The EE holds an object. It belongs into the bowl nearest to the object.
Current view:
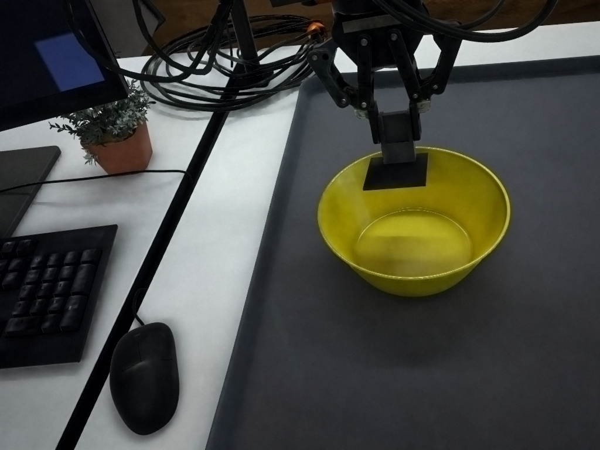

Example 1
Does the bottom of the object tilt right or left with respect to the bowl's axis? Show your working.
Bottom at (397, 174)
50 mm back along its center line: (390, 126)
If it were straight, that would be at (394, 133)
The difference has a component of 3.5 px left
At about 1.11 px/mm, that's 3.5 / 1.11 = 3.2 mm
Its upper end leans asin(3.2 / 50) = 4° that way, so its bottom points right
Answer: Right
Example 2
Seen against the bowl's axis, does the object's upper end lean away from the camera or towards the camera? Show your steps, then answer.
Bottom at (397, 174)
50 mm back along its center line: (390, 126)
If it were straight, that would be at (394, 133)
The difference has a component of 9.3 px away from the camera
At about 0.65 px/mm, that's 9.3 / 0.65 = 14.3 mm
Its upper end leans asin(14.3 / 50) = 17° that way, so its bottom points towards the camera
Answer: Away
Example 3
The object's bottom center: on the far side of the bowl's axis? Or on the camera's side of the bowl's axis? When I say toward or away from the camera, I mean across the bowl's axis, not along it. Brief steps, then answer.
Bottom at (397, 174), bowl at (410, 204)
Gap along the axis ≈ 11.8 mm
Pushed straight in, it lands at (397, 183)
Its miss has a component of 21.7 px away from the camera
Scale that way ≈ 0.7 px/mm
Offset = 21.7 / 0.7 = 31.0 mm
Answer: Far side
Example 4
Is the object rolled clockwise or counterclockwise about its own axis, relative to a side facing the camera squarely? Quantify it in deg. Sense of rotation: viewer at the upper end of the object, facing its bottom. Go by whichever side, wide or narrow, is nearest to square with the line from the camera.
8° clockwise
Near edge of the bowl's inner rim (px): (414, 276)
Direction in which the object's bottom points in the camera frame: [0.20, 0.86, 0.46]
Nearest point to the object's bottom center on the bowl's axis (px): (409, 195)
